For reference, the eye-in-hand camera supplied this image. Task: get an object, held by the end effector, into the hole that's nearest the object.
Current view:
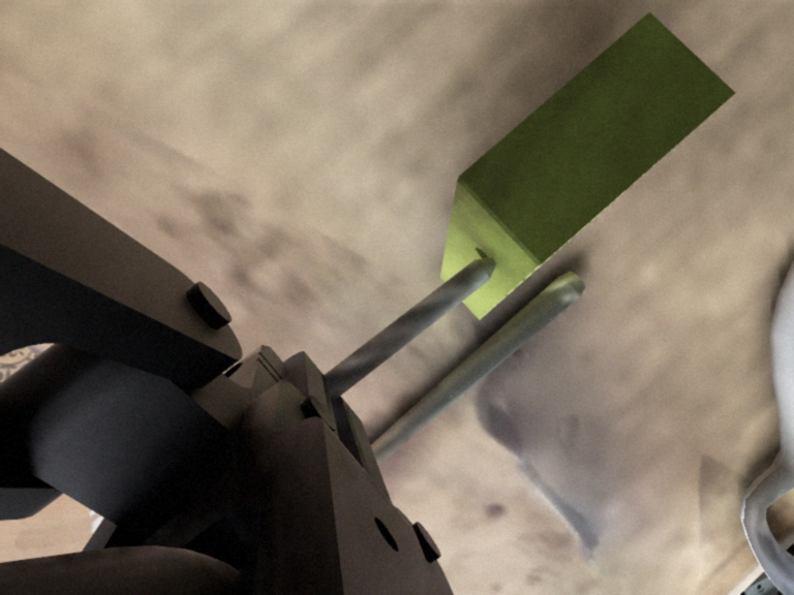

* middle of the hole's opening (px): (484, 257)
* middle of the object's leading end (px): (493, 261)
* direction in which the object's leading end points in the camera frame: [0.79, -0.61, 0.06]
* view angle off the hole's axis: 77.5°
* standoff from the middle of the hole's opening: 0.4 mm
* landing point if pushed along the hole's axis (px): (495, 259)
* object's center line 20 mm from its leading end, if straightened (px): (418, 327)
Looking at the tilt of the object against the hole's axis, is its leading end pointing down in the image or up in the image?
down
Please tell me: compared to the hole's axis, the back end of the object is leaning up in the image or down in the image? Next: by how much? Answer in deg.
3.6° up
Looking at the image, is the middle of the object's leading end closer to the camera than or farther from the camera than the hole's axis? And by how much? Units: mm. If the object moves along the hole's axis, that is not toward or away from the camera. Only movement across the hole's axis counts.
5.8 mm closer
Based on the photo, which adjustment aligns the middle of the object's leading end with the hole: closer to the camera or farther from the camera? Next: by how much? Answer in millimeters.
5.8 mm farther
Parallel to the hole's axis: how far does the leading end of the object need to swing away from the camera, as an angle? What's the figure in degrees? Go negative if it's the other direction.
-0.6
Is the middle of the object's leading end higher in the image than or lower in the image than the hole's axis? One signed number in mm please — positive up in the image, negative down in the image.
-1.8
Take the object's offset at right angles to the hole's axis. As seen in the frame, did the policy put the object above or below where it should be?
Below
